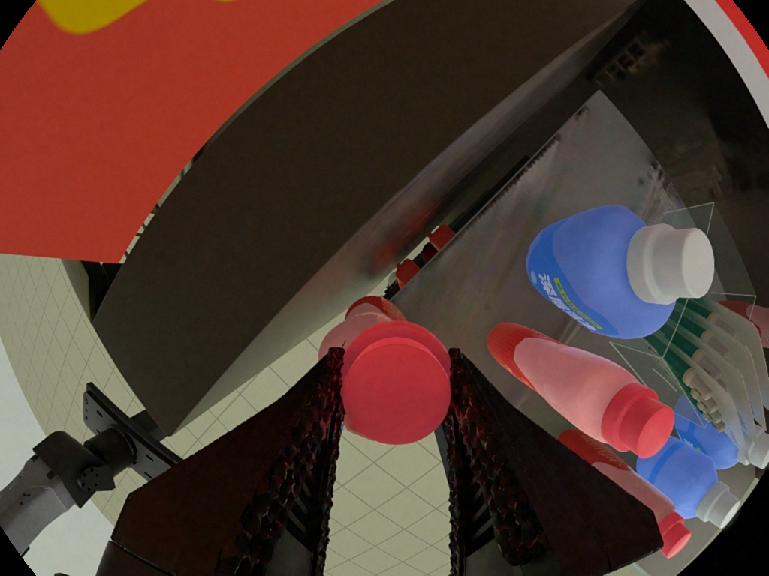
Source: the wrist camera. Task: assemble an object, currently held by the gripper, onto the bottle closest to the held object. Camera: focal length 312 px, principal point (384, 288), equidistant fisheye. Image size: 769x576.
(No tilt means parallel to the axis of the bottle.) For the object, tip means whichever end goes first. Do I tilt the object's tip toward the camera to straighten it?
Yes.

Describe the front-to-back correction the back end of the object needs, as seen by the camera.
Leaning away from the camera

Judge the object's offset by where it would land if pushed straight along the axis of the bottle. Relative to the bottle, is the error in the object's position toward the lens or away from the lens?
Toward the lens

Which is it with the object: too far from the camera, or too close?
Too close to the camera, 19.2 mm.

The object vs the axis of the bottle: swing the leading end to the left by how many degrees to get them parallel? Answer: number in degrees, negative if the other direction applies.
1
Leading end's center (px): (396, 373)
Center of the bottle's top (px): (374, 408)
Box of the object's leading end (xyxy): [342, 320, 449, 423]
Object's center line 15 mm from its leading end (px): (396, 385)
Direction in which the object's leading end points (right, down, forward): [0.03, 0.05, 1.00]
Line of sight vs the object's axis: 13 degrees
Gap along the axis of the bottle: 13.2 mm
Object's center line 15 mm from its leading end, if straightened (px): (396, 389)
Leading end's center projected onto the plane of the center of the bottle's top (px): (395, 363)
